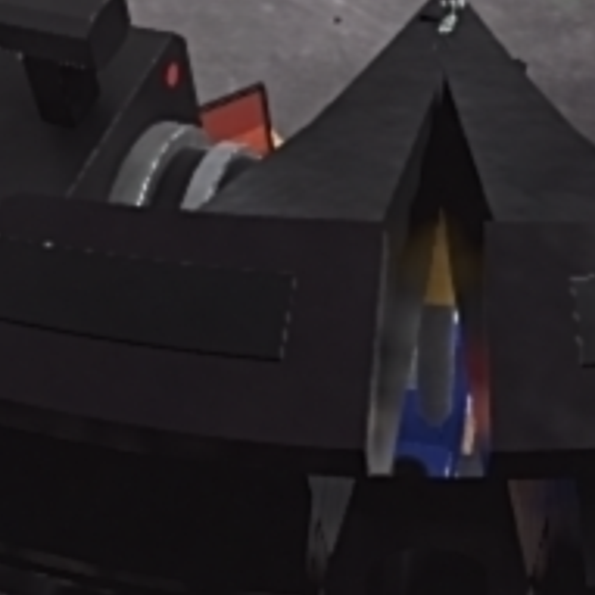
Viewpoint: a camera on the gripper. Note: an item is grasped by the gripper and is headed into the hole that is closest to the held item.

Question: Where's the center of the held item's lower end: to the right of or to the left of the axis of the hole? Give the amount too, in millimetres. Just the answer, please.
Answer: 6.0 mm right
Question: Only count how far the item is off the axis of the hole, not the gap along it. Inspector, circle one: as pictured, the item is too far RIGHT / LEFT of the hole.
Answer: Right
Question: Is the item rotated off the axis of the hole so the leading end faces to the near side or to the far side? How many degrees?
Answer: 1 degree to the near side
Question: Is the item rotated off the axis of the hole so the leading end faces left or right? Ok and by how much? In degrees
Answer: 0 degrees
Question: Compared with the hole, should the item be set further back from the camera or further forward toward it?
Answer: Further forward
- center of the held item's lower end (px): (434, 418)
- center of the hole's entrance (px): (406, 474)
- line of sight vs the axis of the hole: 24 degrees
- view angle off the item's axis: 28 degrees
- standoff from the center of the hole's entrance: 11.6 mm
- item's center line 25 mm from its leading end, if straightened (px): (434, 357)
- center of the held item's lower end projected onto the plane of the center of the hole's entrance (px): (434, 442)
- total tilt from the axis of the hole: 1 degree
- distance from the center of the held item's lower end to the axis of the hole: 9.9 mm
